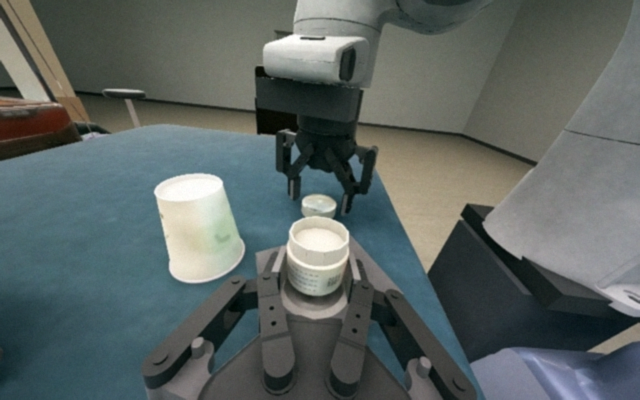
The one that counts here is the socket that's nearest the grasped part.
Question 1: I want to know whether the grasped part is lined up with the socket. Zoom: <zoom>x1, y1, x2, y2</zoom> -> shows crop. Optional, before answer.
<zoom>250, 210, 370, 330</zoom>
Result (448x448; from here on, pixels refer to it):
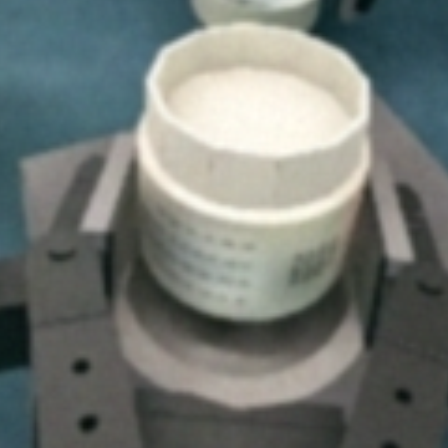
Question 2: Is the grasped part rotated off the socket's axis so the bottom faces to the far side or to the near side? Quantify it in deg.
6 degrees to the near side
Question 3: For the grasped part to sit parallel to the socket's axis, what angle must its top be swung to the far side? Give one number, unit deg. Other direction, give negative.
-6
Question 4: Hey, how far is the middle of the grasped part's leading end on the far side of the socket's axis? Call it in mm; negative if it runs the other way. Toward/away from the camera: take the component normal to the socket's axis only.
+5.6
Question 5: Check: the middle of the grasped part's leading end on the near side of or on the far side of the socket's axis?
Far side
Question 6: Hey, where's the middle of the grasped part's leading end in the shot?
x=243, y=234
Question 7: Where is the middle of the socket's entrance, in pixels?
x=239, y=262
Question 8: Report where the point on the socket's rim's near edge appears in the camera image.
x=224, y=376
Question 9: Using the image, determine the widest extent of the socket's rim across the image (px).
230
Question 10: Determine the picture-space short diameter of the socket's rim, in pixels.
202
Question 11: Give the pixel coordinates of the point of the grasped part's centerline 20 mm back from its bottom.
x=250, y=169
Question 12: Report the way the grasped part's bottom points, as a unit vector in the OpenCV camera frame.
[-0.09, 0.90, 0.43]
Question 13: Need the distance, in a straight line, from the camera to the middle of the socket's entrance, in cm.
18.4 cm
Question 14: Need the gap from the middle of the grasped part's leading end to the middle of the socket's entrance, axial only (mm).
2.9
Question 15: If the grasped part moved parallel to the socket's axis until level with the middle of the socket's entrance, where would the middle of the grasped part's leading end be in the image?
x=242, y=242
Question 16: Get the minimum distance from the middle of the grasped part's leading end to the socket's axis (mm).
5.6
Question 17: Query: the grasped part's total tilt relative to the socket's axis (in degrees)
6
